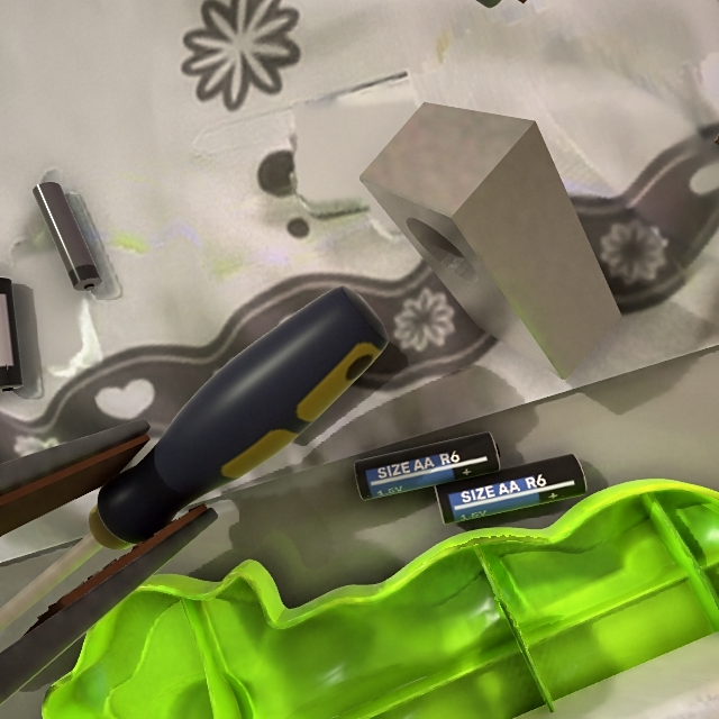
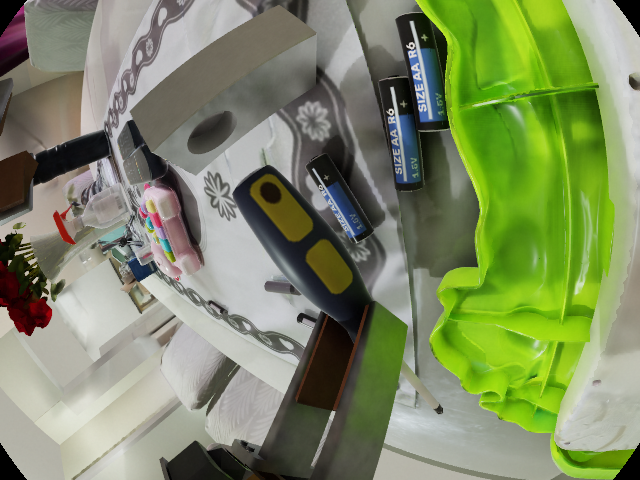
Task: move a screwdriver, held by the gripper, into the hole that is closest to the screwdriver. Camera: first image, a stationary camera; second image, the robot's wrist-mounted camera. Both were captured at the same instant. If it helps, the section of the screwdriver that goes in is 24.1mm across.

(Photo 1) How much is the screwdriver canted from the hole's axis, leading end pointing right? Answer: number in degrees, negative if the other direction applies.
9
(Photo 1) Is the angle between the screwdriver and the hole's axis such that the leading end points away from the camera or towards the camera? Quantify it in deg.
Towards, 10 degrees
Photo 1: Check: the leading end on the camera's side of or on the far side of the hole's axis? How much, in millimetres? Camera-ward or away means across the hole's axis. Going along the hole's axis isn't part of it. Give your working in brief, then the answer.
Photo 1: leading end at (370, 309), hole at (441, 250)
Photo 2: leading end at (248, 176), hole at (212, 133)
Let g be the gap along the axis, d the offset away from photo 1's camera, and s the offset to the right in photo 1
s ≈ -4.0 mm
In photo 1 it looks 24.5 mm out along the axis: 0.97 g + 0.22 d = 24.5
In photo 2 it looks 1.0 mm across the axis (right is positive): 0.69 d + 0.72 s = 1.0
Solving: g = 24.0 mm, d = 5.6 mm
Answer: Far side, 5.6 mm
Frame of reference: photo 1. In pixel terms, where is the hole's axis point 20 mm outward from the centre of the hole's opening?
(391, 307)
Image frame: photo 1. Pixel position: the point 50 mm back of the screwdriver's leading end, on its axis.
(240, 418)
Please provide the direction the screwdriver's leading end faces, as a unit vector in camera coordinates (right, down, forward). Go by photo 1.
[0.76, -0.62, -0.19]
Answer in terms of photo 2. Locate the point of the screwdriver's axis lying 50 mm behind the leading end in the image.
(319, 266)
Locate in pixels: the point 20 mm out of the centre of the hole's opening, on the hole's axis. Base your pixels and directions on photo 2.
(237, 166)
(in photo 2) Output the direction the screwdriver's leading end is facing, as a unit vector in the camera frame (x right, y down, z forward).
[-0.60, -0.77, -0.24]
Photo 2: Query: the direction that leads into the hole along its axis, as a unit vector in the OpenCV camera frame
[-0.62, -0.78, -0.01]
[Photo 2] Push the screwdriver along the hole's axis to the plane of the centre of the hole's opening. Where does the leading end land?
(219, 138)
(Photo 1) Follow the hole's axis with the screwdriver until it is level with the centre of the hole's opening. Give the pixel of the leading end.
(427, 244)
